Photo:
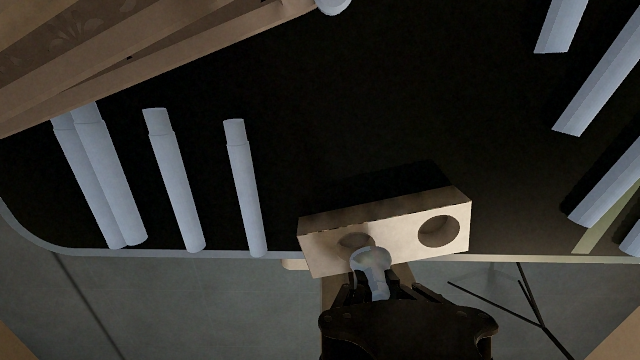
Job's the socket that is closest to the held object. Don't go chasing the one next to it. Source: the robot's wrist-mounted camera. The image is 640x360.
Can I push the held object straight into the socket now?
Not yet. Tilt the held object's tail end 8 degrees toward the camera, pivoting on its leading end. Shift the held object 10 mm left. Then slide it straight in.
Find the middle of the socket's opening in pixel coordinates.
(355, 247)
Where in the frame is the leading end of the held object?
(369, 259)
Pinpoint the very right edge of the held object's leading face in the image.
(390, 255)
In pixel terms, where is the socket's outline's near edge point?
(351, 232)
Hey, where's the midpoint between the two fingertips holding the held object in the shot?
(372, 280)
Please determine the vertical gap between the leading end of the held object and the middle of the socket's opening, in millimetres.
17
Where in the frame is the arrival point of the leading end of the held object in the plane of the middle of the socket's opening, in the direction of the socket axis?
(366, 245)
